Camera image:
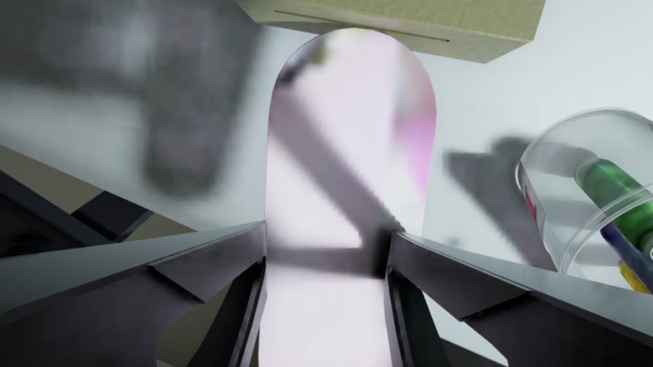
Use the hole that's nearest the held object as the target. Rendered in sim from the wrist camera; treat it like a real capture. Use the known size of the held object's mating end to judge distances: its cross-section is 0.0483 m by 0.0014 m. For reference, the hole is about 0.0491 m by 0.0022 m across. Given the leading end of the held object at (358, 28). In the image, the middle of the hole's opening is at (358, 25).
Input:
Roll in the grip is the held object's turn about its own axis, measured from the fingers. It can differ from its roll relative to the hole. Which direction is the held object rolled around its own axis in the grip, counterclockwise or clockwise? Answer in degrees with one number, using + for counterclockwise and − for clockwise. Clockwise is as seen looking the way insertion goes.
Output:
4
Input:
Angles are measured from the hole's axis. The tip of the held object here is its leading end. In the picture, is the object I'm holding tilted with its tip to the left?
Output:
Yes
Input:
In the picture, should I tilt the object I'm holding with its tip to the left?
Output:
No
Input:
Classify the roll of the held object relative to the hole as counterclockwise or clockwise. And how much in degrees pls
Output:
Clockwise, 2°
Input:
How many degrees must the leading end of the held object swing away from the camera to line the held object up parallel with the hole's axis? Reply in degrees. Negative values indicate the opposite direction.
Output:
-1
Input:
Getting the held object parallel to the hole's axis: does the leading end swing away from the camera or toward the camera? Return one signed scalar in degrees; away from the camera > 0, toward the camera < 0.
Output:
-1
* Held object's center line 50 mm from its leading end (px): (343, 204)
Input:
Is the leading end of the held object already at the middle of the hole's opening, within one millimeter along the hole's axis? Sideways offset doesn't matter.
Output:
Yes
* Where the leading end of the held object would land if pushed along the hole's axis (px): (359, 25)
